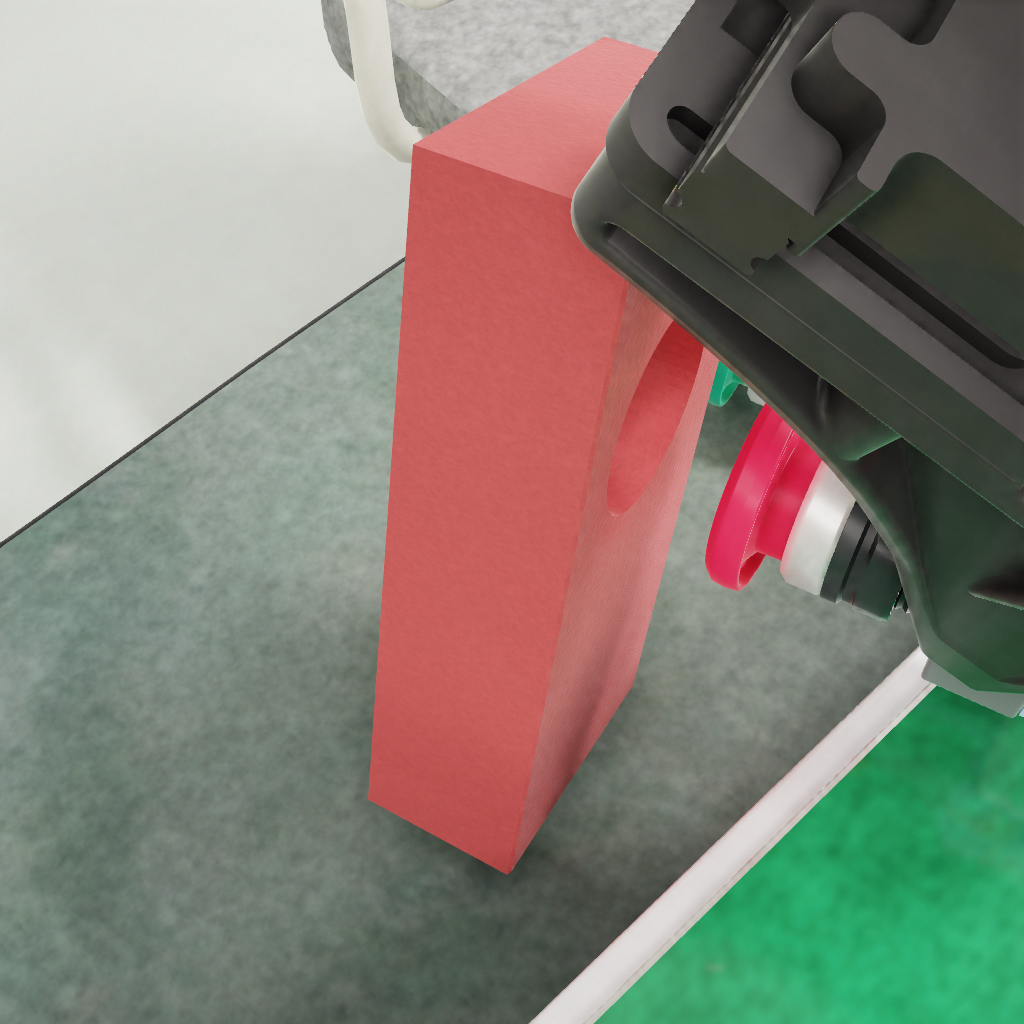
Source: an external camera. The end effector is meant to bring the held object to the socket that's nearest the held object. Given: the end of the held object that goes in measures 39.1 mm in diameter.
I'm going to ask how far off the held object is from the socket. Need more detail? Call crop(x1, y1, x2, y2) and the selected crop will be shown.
crop(510, 240, 1020, 750)
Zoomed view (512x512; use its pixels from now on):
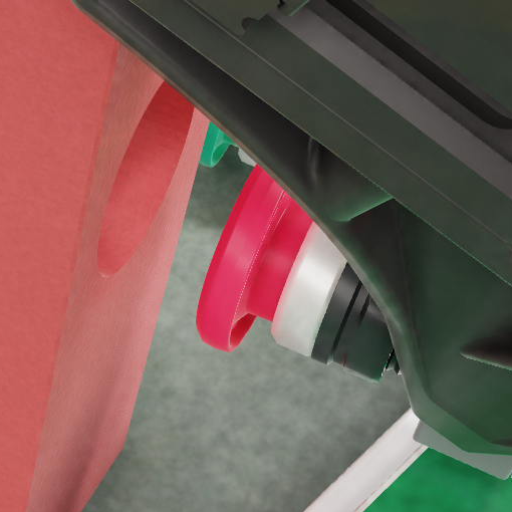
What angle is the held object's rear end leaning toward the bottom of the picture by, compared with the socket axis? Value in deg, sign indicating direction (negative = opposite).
0
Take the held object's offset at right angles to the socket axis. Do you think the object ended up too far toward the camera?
No
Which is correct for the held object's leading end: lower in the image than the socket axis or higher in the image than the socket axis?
lower
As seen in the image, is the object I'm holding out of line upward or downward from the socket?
downward
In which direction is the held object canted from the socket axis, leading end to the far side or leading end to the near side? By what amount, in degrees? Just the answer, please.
far side, 1 degree
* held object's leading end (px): (231, 232)
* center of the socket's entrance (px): (149, 170)
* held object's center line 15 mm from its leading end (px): (313, 265)
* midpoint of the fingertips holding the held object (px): (471, 352)
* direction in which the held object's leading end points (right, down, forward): [-0.87, -0.39, 0.31]
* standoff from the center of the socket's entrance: 16.8 mm
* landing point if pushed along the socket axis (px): (143, 196)
